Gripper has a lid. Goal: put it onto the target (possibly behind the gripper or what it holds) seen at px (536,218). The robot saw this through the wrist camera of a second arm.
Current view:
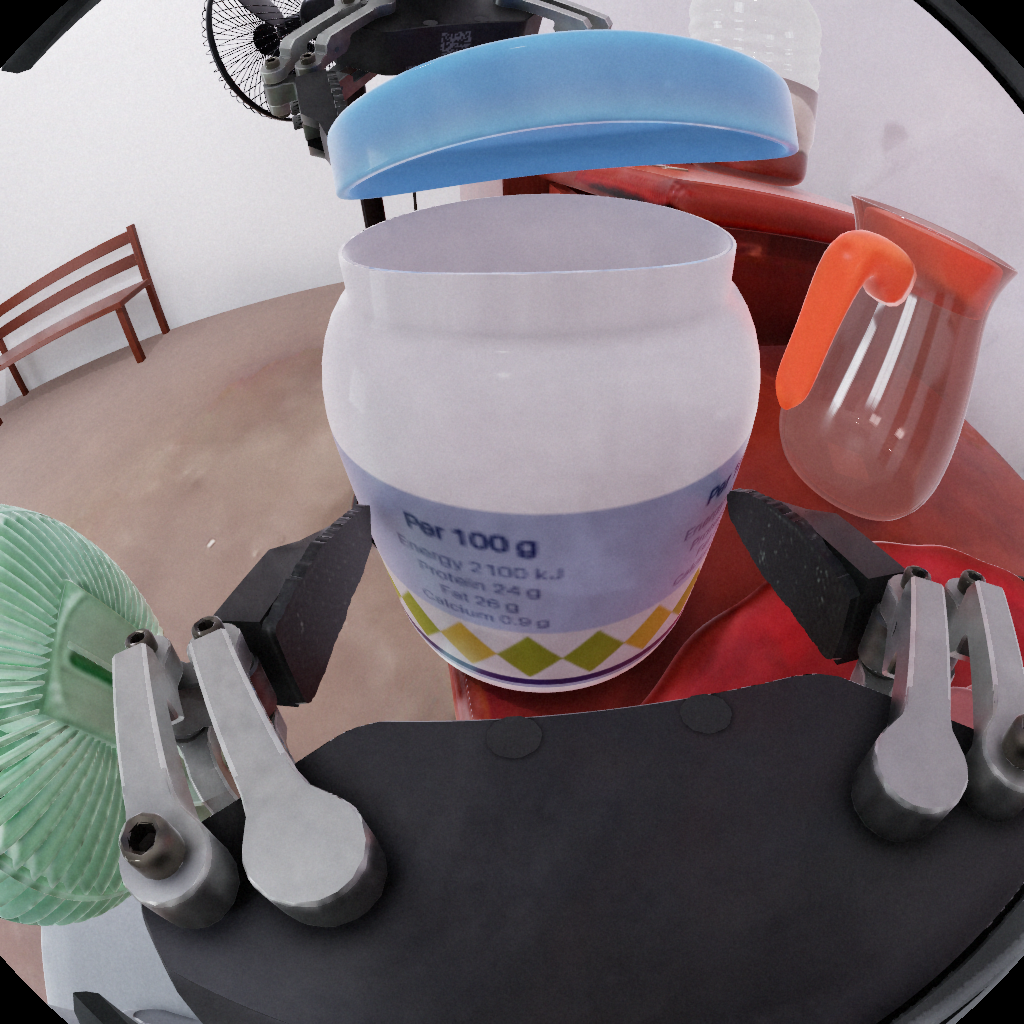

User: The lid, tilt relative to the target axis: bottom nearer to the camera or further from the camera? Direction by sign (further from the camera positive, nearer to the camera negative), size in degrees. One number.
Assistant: -9
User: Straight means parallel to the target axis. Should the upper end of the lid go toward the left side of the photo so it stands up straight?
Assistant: No
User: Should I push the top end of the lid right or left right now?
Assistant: Right
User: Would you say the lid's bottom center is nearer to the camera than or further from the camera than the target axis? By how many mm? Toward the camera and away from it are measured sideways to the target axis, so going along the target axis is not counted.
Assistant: nearer, 3.0 mm
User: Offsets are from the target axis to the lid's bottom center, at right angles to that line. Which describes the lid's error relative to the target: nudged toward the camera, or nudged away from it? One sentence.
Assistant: It's nudged toward the camera.
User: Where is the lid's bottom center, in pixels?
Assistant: (565, 158)
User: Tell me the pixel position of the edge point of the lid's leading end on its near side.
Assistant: (570, 122)
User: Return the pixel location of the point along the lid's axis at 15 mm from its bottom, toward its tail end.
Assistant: (557, 107)
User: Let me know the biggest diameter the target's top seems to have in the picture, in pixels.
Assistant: 397 px
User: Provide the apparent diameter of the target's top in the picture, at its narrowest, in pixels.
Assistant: 81 px
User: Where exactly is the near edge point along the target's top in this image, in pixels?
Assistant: (528, 275)
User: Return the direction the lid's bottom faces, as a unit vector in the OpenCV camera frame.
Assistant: [0.16, 0.79, 0.59]
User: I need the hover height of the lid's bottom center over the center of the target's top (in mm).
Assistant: 18.2 mm
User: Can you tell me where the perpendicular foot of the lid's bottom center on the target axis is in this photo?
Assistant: (533, 157)
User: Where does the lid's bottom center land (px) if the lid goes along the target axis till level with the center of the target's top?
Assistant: (566, 220)
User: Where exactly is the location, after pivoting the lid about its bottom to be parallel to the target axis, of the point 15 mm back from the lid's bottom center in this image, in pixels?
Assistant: (564, 105)
